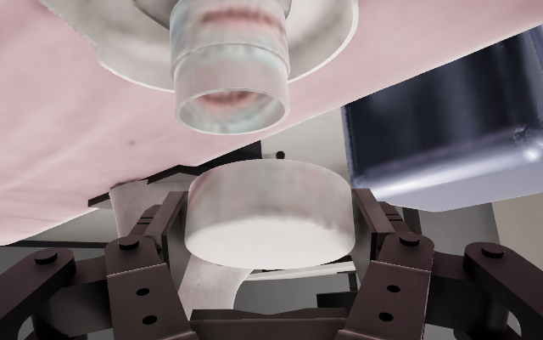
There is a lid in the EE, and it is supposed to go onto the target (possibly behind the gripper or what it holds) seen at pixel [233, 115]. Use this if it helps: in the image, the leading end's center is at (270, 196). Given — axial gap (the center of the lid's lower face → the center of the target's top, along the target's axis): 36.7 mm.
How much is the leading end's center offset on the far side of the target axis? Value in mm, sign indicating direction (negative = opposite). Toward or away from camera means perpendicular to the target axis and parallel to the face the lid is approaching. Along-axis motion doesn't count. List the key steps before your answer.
Leading end at (270, 196), target at (233, 115)
Gap along the axis ≈ 36.7 mm
Pushed straight on, it lands at (262, 99)
Its miss has a component of 14.0 px towards the camera
Scale that way ≈ 1.08 px/mm
Offset = 14.0 / 1.08 = 13.0 mm
=> -13.0
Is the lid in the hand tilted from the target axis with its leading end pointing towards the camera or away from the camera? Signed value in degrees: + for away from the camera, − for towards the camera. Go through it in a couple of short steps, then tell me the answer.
If it were straight, the lid would be seen about 78° from end-on
It's seen about 67° from end-on
Its tail end leans 78 - 67 = 11° towards the camera, so its leading end points away from the camera
=> 11
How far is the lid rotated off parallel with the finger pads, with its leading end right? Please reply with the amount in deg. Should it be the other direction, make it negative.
1
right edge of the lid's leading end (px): (349, 196)
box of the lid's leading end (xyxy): [188, 158, 350, 223]
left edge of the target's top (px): (174, 118)
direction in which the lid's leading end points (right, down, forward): [0.00, -0.89, 0.45]
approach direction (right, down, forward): [-0.07, -0.96, 0.27]
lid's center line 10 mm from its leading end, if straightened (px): (272, 224)
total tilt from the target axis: 12°
